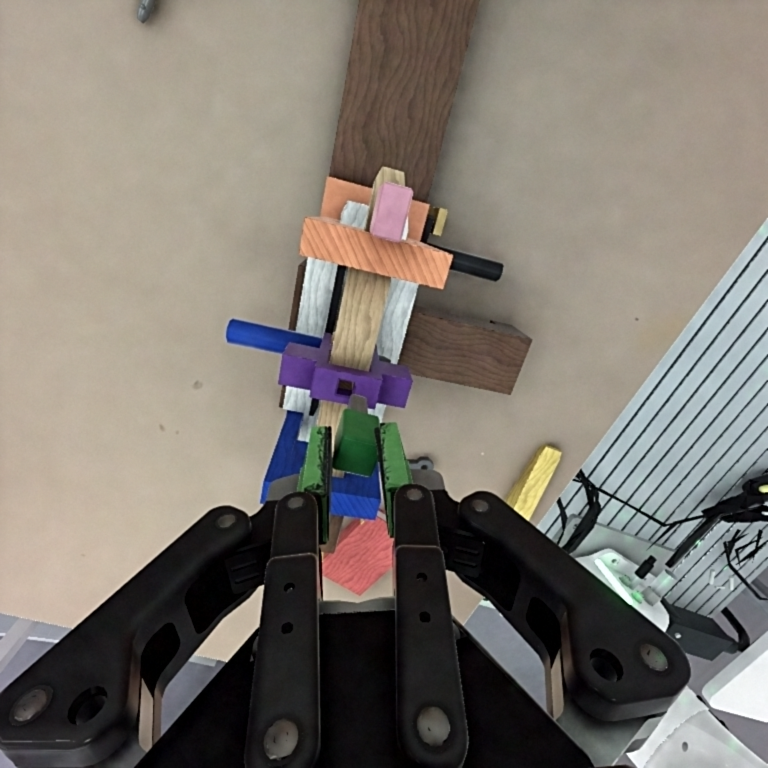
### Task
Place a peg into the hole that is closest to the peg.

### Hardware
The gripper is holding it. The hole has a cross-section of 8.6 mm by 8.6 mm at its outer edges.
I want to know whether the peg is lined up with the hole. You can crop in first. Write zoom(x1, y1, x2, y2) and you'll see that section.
zoom(310, 340, 410, 440)
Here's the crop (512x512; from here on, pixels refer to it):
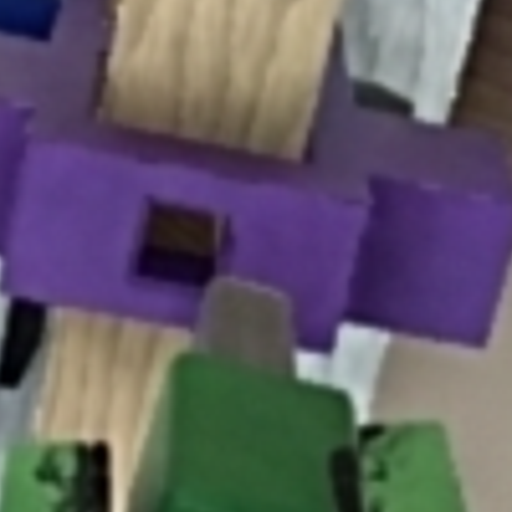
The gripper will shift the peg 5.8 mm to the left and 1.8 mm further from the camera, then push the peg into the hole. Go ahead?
No. Turn the peg 4° anticlockwise, as seen from its rear end. Then make that move, and guide it straight in.
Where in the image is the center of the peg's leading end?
(239, 304)
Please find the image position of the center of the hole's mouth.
(182, 249)
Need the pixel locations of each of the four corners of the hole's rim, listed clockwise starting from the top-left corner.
(147, 200), (236, 217), (217, 298), (129, 281)
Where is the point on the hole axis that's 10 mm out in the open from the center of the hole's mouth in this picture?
(180, 290)
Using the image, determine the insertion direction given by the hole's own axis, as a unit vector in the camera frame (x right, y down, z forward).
[-0.06, -0.39, 0.92]
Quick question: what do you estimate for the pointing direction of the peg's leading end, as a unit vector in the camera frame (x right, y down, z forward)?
[-0.07, -0.38, 0.92]
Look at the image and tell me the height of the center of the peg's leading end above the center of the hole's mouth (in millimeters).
16.9
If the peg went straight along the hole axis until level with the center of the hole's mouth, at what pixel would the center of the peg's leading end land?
(239, 235)
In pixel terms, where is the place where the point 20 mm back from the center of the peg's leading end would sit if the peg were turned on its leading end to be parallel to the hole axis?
(239, 402)
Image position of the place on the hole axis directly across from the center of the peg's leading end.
(178, 320)
